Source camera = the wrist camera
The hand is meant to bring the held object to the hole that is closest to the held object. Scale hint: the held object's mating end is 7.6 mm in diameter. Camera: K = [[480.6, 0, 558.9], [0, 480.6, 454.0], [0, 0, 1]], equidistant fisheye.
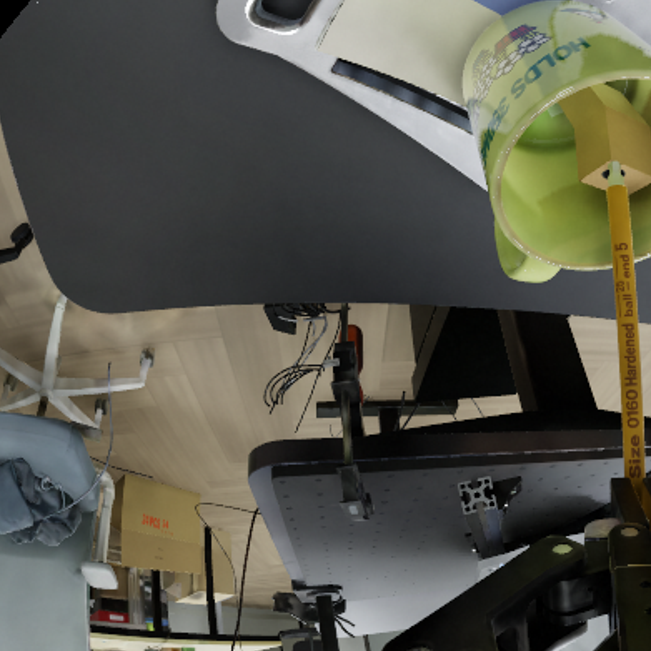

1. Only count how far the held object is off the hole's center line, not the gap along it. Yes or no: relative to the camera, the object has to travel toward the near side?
No

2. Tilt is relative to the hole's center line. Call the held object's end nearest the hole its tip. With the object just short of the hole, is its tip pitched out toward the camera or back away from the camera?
Out toward the camera

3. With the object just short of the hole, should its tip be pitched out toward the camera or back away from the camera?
Back away from the camera
